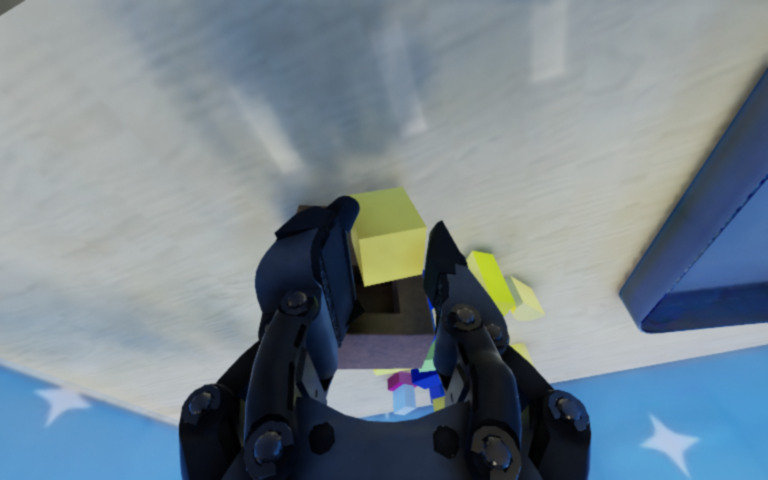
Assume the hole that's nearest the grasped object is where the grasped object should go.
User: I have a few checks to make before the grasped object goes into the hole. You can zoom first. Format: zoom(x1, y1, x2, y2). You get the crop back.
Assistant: zoom(290, 230, 440, 380)
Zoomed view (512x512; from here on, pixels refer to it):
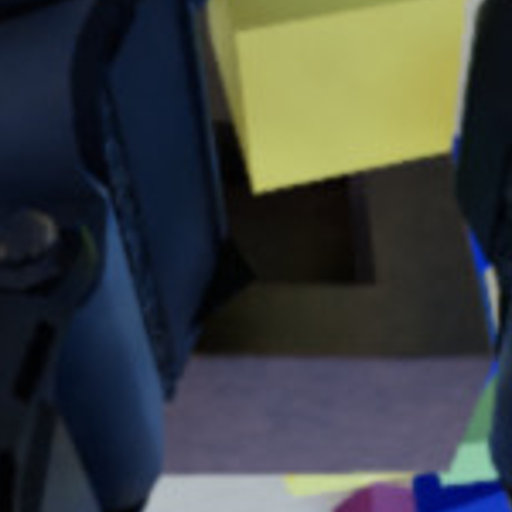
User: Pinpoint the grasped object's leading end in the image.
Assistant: [323, 90]
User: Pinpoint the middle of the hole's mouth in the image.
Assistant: [279, 197]
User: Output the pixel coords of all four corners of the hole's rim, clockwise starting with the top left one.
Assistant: [194, 120], [358, 124], [377, 285], [184, 283]
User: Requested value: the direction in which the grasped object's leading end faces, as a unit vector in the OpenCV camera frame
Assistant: [0.02, 0.74, 0.67]
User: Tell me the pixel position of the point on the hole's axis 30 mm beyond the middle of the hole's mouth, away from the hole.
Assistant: [294, 61]
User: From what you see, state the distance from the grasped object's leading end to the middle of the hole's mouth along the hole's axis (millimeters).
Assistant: 24 mm
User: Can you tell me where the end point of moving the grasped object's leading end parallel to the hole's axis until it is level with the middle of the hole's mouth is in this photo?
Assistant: [308, 196]
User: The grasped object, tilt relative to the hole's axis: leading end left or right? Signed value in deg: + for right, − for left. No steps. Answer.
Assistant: 7
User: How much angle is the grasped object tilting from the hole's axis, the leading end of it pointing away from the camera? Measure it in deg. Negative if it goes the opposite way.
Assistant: 1
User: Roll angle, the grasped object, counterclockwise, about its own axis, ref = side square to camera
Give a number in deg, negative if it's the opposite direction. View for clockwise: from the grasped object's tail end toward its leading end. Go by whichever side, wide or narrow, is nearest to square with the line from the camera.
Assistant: 14
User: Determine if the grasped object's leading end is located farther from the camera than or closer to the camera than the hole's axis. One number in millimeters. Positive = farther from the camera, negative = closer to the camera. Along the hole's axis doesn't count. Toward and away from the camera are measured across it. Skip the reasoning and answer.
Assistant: 1
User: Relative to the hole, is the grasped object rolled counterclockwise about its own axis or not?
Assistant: yes
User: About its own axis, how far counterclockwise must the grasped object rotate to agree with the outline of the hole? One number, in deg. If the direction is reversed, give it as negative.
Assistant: -12
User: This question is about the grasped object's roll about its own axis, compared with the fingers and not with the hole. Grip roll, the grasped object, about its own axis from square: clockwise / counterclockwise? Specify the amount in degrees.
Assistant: counterclockwise, 17°
